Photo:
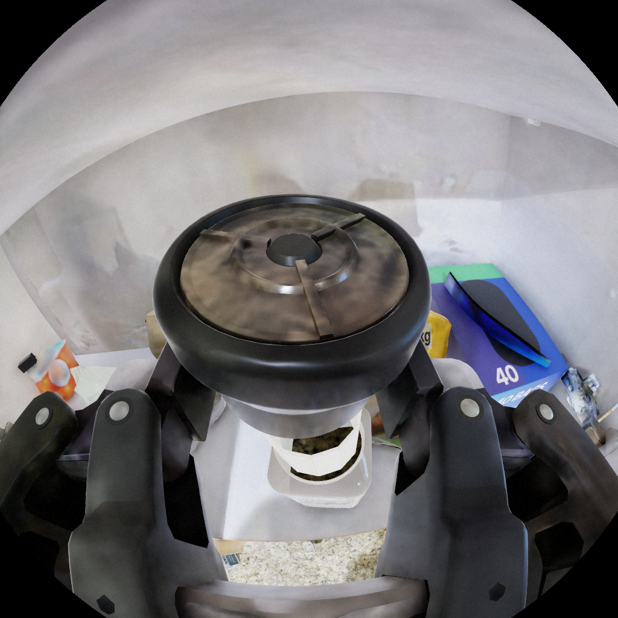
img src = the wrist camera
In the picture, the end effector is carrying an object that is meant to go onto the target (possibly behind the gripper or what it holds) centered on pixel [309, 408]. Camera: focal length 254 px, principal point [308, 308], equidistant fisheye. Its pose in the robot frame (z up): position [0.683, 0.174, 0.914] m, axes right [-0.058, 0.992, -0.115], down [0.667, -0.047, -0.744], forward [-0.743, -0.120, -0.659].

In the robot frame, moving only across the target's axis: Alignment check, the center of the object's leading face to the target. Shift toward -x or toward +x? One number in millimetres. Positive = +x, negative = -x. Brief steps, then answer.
Move to the right ≈ 0.1 mm, along [-0.28, 0.96, 0.00]
Move away from the viewer ≈ 0.4 mm, along [-0.96, -0.28, 0.00]
x: 0.1 × -0.28 + 0.4 × -0.96 = -0.4 mm
=> -0.4

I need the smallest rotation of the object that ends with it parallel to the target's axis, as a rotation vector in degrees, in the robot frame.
[8, -5, 0]

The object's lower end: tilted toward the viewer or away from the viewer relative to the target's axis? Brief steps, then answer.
If it were straight, the object would be seen about 38° from end-on
It's seen about 32° from end-on
Its rear end leans 38 - 32 = 6° toward the viewer, so its lower end points away from the viewer
=> Away

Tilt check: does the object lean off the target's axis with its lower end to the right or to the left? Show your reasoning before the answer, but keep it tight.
Lower end at [296, 359]
30 mm back along its center line: [294, 279]
If it were straight, that would be at [275, 272]
The difference has a component of 16.7 px to the right
At about 4.9 px/mm, that's 16.7 / 4.9 = 3.4 mm
Its rear end leans asin(3.4 / 30) = 7° that way, so its lower end points to the left
=> Left

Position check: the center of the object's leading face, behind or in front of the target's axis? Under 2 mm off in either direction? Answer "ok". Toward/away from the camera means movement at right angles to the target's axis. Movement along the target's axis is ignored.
ok

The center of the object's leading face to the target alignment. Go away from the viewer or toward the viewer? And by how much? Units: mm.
0.4 mm away

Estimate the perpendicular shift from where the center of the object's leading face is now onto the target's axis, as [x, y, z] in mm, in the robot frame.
[-0.4, 0.0, 0.0]
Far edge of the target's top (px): [299, 367]
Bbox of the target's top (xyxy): [258, 366, 362, 457]
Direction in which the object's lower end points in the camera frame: [-0.02, 0.69, 0.73]
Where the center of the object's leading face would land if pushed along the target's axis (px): [309, 408]
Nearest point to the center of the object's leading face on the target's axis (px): [296, 358]
